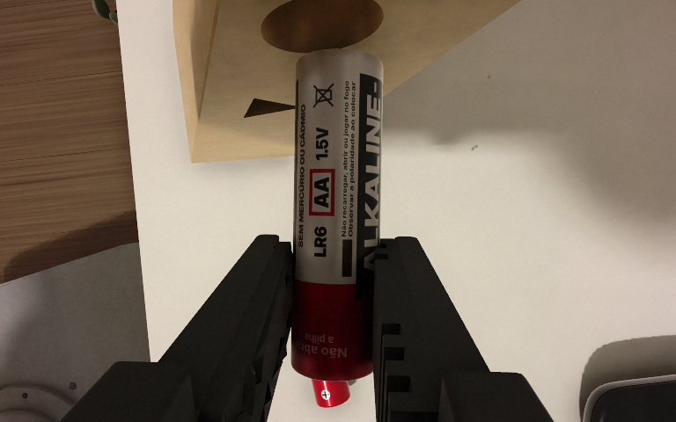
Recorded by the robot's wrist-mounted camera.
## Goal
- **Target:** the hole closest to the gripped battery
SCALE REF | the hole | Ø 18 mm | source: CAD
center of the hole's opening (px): (322, 27)
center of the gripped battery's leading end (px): (339, 62)
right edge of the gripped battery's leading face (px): (383, 62)
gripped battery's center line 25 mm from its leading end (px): (336, 217)
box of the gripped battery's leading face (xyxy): [296, 45, 383, 76]
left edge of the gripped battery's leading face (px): (296, 62)
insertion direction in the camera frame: [-0.14, -0.99, 0.01]
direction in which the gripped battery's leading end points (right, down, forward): [0.02, -1.00, -0.01]
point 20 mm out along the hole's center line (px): (341, 161)
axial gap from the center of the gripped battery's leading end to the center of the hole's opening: 3.2 mm
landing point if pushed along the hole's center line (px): (336, 42)
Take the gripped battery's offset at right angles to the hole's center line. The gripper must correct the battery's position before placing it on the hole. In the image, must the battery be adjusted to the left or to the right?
To the left
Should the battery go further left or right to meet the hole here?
left
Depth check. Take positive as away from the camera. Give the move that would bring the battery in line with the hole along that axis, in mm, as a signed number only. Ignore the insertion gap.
-6.2
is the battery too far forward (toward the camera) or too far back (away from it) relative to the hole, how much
too far back, 6.2 mm
